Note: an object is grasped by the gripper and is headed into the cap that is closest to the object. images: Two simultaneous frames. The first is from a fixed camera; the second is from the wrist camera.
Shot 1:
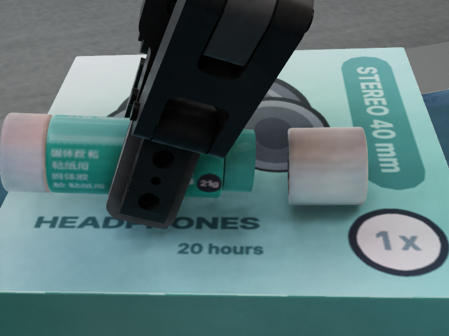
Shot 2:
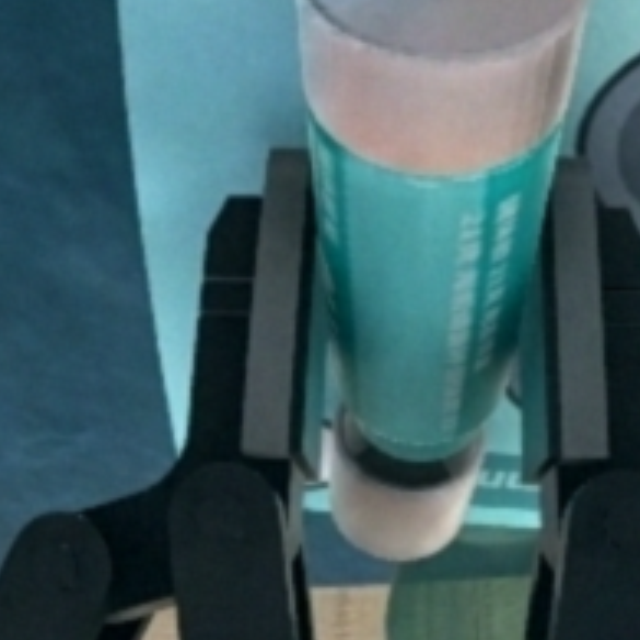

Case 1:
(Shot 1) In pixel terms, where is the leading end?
(252, 160)
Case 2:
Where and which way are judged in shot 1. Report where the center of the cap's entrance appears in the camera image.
(288, 166)
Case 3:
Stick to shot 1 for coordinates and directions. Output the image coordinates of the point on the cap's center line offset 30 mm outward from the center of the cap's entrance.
(198, 167)
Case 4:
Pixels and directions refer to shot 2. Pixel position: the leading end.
(419, 399)
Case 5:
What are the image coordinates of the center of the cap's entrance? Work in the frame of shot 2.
(410, 428)
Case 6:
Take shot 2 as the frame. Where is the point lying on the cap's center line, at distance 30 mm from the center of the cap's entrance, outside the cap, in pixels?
(433, 311)
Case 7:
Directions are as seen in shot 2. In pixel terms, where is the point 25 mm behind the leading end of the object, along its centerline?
(424, 309)
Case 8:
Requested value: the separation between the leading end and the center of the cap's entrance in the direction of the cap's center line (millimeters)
12.0
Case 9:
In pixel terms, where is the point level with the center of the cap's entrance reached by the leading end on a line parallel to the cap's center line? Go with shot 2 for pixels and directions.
(411, 440)
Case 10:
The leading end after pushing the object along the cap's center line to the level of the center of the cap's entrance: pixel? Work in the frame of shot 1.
(288, 160)
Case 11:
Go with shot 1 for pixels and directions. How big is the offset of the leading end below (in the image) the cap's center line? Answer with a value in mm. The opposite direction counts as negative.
-2.1
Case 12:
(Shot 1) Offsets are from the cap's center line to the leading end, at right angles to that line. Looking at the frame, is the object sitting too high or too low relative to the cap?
Too high
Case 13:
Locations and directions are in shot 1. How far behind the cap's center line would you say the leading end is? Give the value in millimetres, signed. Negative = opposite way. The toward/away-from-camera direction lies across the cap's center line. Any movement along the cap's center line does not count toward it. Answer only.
-1.2
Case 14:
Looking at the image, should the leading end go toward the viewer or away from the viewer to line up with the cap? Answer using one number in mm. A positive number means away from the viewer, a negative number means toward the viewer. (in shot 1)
1.2
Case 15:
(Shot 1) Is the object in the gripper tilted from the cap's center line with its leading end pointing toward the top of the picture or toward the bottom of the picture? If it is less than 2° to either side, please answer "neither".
down
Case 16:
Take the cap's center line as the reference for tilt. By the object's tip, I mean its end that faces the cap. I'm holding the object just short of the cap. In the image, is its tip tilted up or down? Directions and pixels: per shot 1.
Down
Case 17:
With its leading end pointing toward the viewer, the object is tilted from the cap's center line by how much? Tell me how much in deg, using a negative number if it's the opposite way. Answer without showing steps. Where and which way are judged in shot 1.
-8.1
